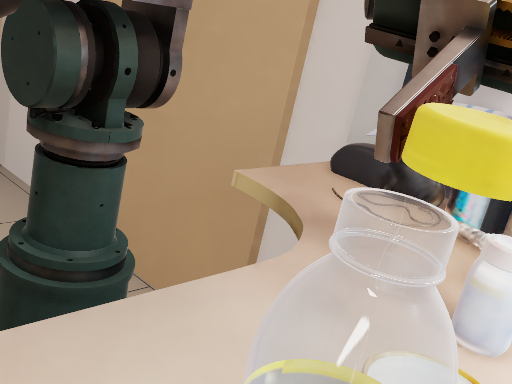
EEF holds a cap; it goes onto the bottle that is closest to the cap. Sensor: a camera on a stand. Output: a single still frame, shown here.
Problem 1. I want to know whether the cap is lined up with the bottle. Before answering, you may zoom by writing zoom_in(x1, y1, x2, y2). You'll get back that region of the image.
zoom_in(212, 84, 512, 384)
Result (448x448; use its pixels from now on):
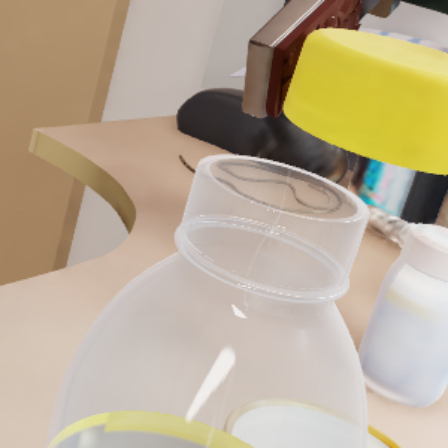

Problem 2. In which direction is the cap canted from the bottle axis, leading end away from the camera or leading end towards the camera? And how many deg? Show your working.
Leading end at (382, 137)
10 mm back along its center line: (398, 89)
If it were straight, that would be at (398, 89)
The difference has a component of 0.1 px towards the camera
At about 0.84 px/mm, that's 0.1 / 0.84 = 0.1 mm
Its tail end leans asin(0.1 / 10) = 1° that way, so its leading end points away from the camera
=> Away, 1 degree

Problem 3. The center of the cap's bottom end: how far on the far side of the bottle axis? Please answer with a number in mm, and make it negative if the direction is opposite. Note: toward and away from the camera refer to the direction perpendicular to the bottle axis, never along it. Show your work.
Leading end at (382, 137), bottle at (282, 186)
Gap along the axis ≈ 17.1 mm
Pushed straight on, it lands at (355, 215)
Its miss has a component of 5.1 px towards the camera
Scale that way ≈ 1.37 px/mm
Offset = 5.1 / 1.37 = 3.7 mm
=> -3.7

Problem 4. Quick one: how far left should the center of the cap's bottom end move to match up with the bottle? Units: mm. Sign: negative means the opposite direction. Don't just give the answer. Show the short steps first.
Leading end at (382, 137), bottle at (282, 186)
Gap along the axis ≈ 17.1 mm
Pushed straight on, it lands at (355, 215)
Its miss has a component of 77.8 px right
Scale that way ≈ 4.97 px/mm
Offset = 77.8 / 4.97 = 15.7 mm
=> 15.7

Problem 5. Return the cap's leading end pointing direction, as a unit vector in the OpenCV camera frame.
[-0.21, 0.92, 0.32]

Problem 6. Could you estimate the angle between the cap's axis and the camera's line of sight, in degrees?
77 degrees

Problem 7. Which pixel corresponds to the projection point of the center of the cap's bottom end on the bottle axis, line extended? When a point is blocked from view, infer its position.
(306, 111)
